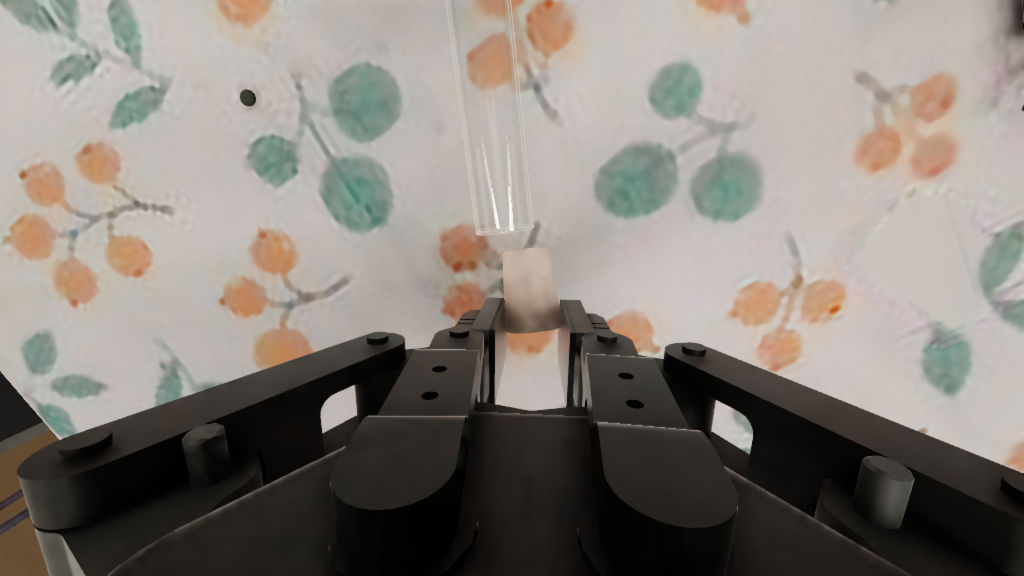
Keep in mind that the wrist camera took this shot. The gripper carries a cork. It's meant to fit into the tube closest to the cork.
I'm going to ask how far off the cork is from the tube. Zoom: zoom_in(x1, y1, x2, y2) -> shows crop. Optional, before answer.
zoom_in(430, 200, 590, 360)
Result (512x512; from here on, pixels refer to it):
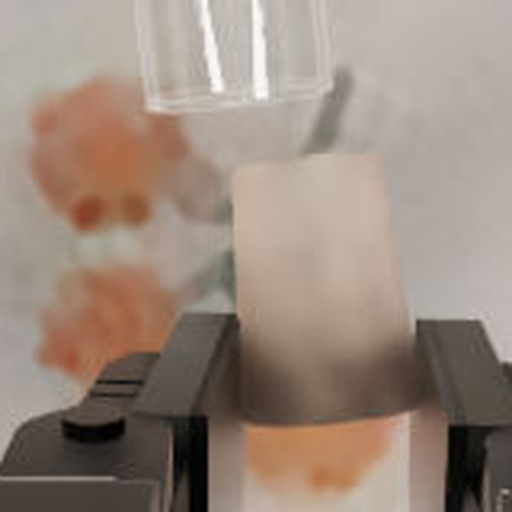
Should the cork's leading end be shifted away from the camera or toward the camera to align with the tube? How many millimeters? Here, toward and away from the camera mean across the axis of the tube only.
Unclear from this view: probably between 15.0 mm toward and 3.0 mm away. I'd look again from closer, or from another side.
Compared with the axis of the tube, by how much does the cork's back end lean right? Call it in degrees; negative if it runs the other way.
-1
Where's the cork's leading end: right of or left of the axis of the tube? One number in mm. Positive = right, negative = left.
6.2
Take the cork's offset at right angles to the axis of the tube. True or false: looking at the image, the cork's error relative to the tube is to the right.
True
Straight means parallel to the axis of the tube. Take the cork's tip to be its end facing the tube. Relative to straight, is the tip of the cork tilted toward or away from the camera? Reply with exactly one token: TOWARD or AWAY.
AWAY
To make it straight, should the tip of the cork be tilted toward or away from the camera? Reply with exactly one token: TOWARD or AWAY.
TOWARD
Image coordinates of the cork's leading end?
[306, 161]
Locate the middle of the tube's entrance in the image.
[240, 99]
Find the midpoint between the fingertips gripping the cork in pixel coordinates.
[328, 424]
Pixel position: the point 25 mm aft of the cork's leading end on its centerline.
[329, 395]
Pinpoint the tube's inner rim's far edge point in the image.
[241, 94]
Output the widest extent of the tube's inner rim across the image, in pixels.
163 px
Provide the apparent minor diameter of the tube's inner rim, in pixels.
12 px
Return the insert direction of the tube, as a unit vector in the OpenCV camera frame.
[-0.11, -0.97, -0.21]
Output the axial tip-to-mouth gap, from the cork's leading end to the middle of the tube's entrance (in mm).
7.3 mm
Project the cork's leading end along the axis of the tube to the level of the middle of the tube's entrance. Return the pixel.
[299, 92]
